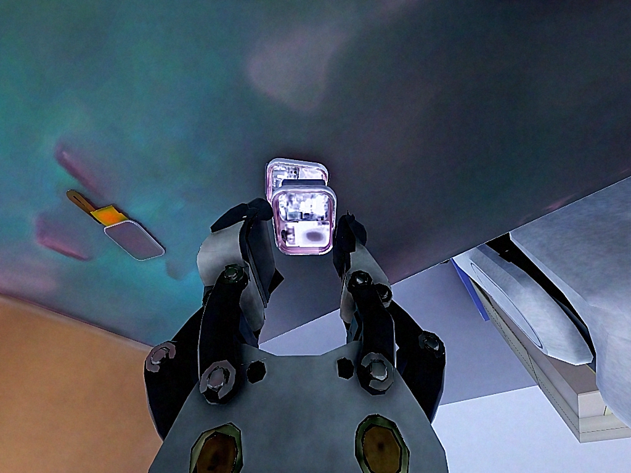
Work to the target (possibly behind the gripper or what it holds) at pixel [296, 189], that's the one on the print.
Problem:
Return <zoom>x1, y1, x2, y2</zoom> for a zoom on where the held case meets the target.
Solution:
<zoom>240, 130, 370, 260</zoom>
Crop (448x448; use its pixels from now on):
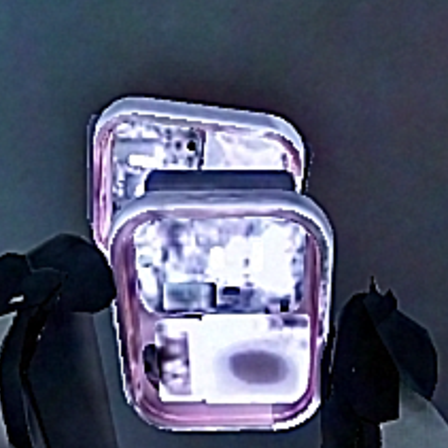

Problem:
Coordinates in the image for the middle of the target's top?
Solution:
[195, 204]

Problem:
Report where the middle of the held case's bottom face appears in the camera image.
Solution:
[224, 297]

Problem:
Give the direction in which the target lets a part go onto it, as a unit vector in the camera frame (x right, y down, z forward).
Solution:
[-0.02, -0.61, 0.79]

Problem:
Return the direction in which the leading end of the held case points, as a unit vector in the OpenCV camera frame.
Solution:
[-0.02, -0.54, 0.84]

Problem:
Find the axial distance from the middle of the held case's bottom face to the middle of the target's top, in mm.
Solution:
30.9 mm

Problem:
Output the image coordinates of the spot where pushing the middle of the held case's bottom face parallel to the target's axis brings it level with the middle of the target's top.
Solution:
[227, 223]

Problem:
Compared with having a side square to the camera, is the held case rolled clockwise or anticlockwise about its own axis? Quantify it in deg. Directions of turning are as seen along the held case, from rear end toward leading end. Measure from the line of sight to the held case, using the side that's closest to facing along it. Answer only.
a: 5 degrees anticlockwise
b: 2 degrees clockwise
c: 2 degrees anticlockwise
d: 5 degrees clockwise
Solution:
a

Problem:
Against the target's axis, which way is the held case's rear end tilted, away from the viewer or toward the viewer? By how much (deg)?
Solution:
toward, 5 degrees

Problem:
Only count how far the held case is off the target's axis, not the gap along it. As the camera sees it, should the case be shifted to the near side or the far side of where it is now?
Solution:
the near side

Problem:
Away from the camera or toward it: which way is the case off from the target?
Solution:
away
